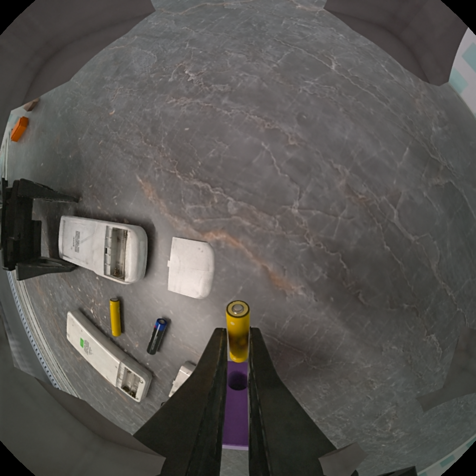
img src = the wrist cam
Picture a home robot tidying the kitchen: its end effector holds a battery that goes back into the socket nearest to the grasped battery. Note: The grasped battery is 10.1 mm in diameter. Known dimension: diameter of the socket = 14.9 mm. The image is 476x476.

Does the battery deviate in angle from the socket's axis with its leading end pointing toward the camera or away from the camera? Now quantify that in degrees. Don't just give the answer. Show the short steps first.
If it were straight, the battery would be seen about 29° from end-on
It's seen about 28° from end-on
Its rear end leans 29 - 28 = 1° toward the camera, so its leading end points away from the camera
Answer: Away, 1°

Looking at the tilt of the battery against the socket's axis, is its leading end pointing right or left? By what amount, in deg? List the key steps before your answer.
Leading end at (239, 355)
30 mm back along its center line: (238, 325)
If it were straight, that would be at (239, 324)
The difference has a component of 1.4 px left
At about 2.18 px/mm, that's 1.4 / 2.18 = 0.6 mm
Its rear end leans asin(0.6 / 30) = 1° that way, so its leading end points right
Answer: Right, 1°

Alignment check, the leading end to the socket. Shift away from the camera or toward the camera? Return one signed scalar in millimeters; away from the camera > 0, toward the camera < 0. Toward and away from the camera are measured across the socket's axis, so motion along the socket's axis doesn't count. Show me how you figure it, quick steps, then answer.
Leading end at (239, 355), socket at (238, 380)
Gap along the axis ≈ 24.9 mm
Pushed straight in, it lands at (238, 373)
Its miss has a component of 6.9 px away from the camera
Scale that way ≈ 1.34 px/mm
Offset = 6.9 / 1.34 = 5.1 mm
Answer: -5.1

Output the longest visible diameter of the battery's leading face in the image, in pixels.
18 px

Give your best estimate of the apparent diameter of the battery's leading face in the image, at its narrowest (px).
15 px

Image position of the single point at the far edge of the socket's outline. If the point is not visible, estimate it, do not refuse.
(238, 370)

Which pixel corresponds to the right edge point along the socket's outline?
(250, 380)

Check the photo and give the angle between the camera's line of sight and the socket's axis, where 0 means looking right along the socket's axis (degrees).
22°

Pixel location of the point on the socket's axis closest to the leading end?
(238, 363)
